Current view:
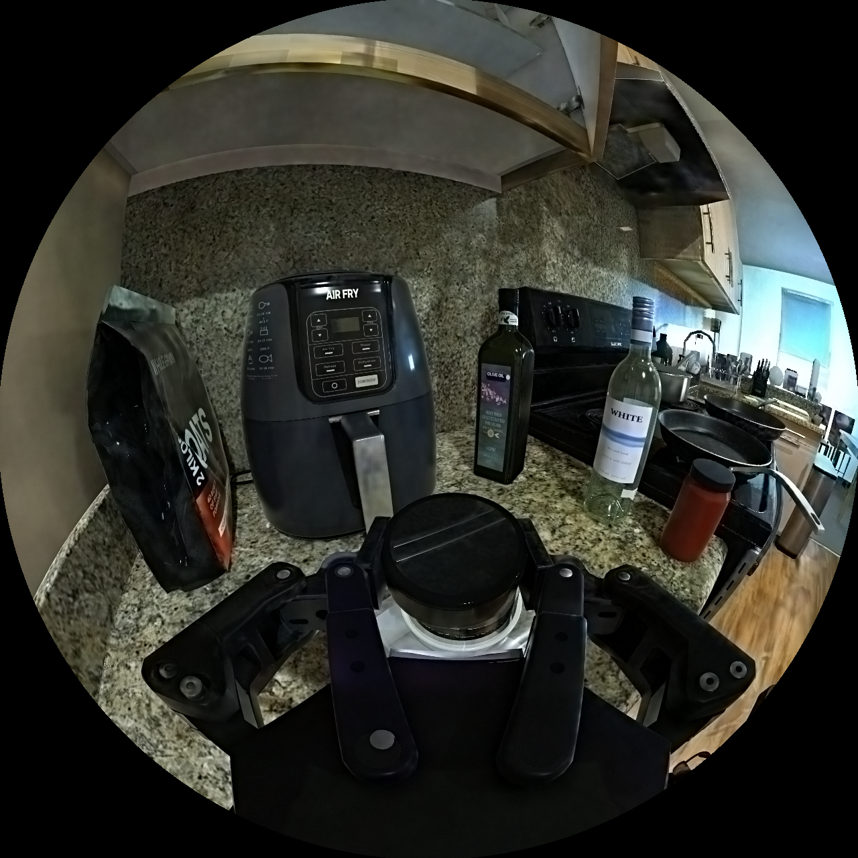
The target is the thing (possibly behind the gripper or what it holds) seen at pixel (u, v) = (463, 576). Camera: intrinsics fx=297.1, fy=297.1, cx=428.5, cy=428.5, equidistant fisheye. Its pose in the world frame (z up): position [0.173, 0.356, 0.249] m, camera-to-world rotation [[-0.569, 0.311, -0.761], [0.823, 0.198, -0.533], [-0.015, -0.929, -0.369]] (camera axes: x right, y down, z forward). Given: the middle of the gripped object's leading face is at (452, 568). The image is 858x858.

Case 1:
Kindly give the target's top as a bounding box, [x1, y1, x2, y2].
[405, 538, 520, 624]
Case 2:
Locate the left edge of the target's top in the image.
(405, 572)
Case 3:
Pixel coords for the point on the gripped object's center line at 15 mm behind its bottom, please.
(454, 547)
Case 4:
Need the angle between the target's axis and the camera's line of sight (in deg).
40 deg
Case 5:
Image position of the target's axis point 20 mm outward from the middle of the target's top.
(466, 543)
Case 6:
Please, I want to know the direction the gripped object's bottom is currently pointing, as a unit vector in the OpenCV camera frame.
[0.02, 0.87, 0.49]
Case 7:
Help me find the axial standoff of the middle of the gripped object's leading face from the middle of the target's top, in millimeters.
5 mm
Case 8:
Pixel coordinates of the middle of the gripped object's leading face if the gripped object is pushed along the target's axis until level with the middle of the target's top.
(452, 577)
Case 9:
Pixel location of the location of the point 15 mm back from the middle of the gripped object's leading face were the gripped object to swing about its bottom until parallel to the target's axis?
(454, 543)
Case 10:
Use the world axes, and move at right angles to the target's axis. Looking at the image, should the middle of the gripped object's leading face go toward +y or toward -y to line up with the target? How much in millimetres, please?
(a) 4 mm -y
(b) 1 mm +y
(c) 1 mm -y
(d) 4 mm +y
d
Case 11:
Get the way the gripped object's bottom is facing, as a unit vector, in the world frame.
[-0.11, -0.07, -0.99]
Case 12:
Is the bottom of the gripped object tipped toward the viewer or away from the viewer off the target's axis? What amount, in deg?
away, 7 deg
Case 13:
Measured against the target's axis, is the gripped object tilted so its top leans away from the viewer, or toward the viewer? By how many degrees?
toward, 7 deg
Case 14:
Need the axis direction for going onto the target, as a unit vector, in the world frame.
[0.00, 0.00, -1.00]
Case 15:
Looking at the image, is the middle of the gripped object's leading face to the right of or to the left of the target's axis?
left
